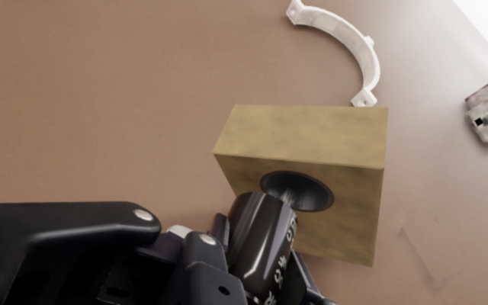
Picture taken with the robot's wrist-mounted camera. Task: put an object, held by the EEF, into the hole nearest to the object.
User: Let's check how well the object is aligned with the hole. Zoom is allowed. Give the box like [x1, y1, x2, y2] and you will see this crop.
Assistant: [140, 75, 370, 305]
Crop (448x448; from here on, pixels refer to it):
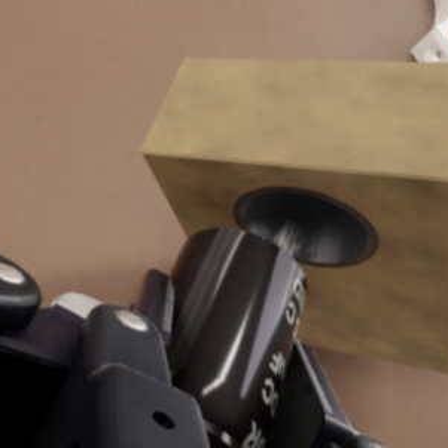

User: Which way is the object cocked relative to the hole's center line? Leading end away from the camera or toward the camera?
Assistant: away

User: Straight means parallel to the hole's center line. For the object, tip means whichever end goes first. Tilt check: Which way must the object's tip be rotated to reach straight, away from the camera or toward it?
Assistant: The tip must be rotated 11° toward the camera.

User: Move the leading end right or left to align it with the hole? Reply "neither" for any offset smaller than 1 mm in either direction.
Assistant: right

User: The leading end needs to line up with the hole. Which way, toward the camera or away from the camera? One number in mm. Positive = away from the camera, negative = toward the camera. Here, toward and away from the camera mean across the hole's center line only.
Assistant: 0

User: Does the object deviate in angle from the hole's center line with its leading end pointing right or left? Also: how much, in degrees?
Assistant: right, 2°

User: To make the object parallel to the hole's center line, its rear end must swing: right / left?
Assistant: right

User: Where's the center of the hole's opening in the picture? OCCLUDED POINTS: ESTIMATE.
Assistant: (303, 230)

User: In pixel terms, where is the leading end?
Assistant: (243, 270)

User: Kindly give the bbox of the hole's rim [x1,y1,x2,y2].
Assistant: [241, 192, 369, 263]

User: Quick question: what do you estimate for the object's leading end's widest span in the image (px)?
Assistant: 133 px

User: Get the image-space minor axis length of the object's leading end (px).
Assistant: 77 px

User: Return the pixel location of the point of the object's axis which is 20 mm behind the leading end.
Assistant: (215, 345)

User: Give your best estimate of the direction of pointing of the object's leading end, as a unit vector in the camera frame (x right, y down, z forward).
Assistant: [0.34, -0.63, 0.70]

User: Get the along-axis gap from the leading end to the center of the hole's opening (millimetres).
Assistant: 15 mm

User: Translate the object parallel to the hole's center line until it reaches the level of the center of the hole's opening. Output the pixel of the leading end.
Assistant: (260, 216)
